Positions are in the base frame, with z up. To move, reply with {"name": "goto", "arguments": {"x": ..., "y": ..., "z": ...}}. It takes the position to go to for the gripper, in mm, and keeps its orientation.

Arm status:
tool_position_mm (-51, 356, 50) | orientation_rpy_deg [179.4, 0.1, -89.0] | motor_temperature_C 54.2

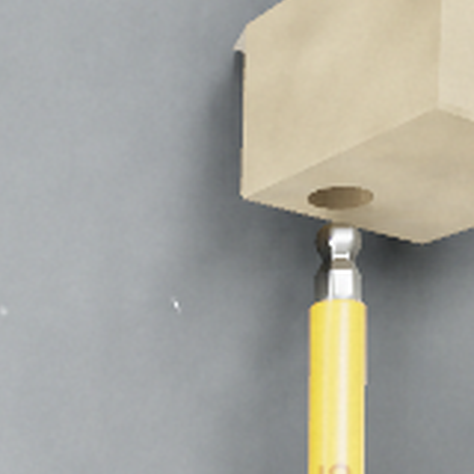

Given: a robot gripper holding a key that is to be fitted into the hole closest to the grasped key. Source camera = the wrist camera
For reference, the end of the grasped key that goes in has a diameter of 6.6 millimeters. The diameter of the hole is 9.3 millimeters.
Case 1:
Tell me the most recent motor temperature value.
54.2 C
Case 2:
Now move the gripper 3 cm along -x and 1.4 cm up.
{"name": "goto", "arguments": {"x": -81, "y": 356, "z": 64}}
